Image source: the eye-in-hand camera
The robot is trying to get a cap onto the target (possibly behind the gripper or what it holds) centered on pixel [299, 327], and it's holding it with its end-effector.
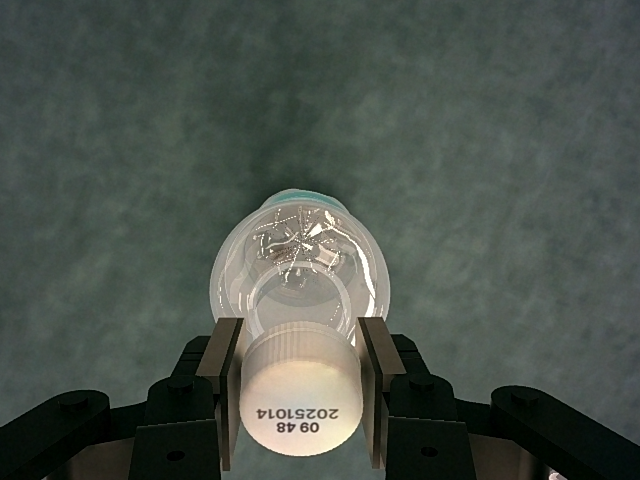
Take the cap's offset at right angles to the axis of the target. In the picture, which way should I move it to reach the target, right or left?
left
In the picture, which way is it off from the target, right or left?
right
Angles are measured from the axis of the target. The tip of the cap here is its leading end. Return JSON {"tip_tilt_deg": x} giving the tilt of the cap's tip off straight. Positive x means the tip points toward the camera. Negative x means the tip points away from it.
{"tip_tilt_deg": 17}
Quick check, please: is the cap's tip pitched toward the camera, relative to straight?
Yes
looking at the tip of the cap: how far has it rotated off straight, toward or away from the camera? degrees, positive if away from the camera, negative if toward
-17°
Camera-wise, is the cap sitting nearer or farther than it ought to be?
farther
